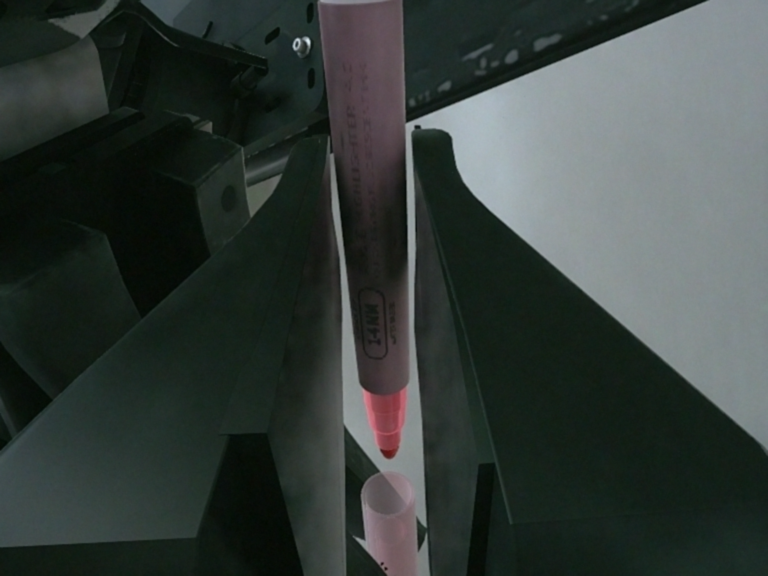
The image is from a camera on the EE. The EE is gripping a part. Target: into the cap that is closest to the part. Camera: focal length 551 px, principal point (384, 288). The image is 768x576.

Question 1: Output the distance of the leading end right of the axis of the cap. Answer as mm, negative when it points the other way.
1

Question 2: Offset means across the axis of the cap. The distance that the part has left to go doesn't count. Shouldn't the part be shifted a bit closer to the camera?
Yes

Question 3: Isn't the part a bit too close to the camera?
No

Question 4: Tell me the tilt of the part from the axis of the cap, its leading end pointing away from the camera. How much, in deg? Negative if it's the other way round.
-1

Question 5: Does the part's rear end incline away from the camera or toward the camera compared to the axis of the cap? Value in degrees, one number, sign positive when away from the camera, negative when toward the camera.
1

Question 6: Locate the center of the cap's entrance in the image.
(388, 493)

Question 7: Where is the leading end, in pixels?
(388, 458)

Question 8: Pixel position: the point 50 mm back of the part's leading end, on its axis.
(377, 288)

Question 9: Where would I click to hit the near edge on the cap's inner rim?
(389, 514)

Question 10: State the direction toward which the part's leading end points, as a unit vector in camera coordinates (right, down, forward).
[0.05, 0.83, 0.56]

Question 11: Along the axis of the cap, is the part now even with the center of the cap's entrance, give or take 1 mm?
No

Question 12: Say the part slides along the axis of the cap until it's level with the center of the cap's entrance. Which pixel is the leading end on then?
(389, 465)

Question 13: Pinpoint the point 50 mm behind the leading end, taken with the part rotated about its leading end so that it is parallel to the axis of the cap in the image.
(378, 290)

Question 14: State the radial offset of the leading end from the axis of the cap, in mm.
8 mm
